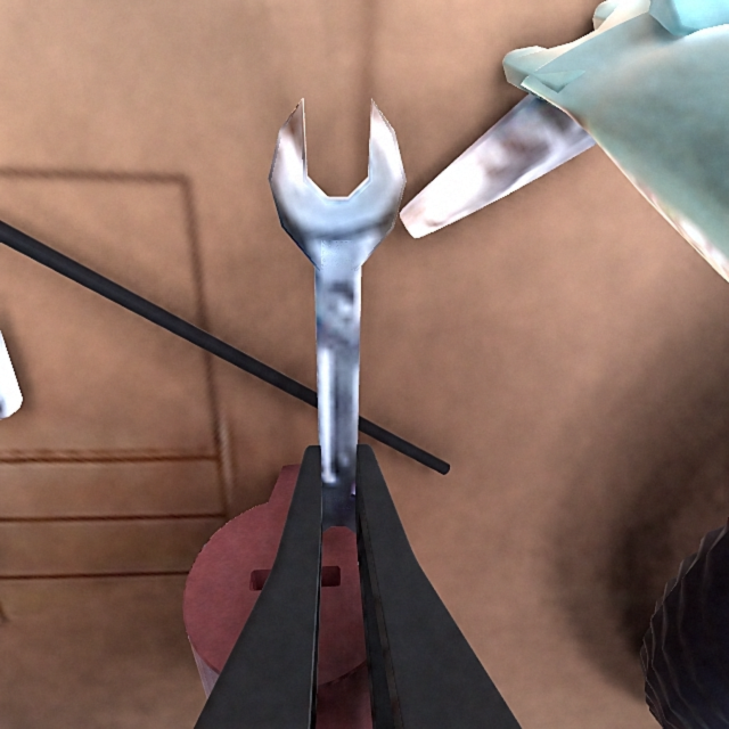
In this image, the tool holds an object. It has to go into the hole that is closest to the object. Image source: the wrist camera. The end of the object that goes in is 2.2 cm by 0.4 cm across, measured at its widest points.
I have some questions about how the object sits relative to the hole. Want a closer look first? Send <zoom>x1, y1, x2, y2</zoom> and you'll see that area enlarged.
<zoom>170, 300, 510, 640</zoom>
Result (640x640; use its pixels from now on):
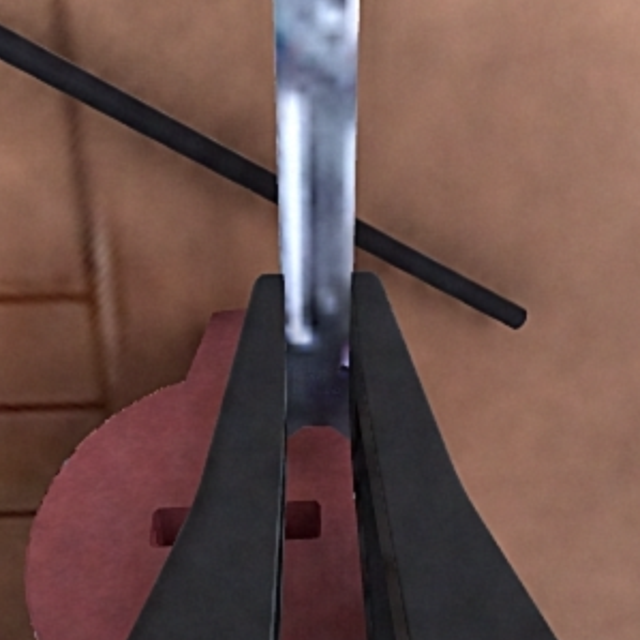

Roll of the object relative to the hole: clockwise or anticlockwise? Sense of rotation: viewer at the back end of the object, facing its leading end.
Clockwise

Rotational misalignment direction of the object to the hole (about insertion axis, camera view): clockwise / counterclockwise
clockwise

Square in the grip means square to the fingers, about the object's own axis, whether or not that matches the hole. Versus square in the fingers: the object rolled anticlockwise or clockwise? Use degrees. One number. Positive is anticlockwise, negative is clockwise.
-2.8

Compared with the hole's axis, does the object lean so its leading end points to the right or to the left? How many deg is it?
Left, 0.9 degrees

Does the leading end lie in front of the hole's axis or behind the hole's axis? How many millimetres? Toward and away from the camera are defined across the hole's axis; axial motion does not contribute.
Behind, 1.6 mm

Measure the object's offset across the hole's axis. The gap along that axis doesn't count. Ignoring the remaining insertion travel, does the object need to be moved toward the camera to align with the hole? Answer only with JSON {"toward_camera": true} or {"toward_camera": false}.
{"toward_camera": true}

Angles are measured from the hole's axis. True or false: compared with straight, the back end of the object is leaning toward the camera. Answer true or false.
false

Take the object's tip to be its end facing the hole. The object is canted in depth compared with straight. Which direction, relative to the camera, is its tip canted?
Toward the camera
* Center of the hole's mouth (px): [236, 523]
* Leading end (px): [317, 490]
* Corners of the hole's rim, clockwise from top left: [153, 508], [320, 499], [321, 538], [148, 547]
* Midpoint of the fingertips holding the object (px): [316, 294]
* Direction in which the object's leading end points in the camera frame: [-0.02, 0.86, 0.52]
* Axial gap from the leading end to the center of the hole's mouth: 3.7 mm
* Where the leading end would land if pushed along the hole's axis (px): [317, 505]
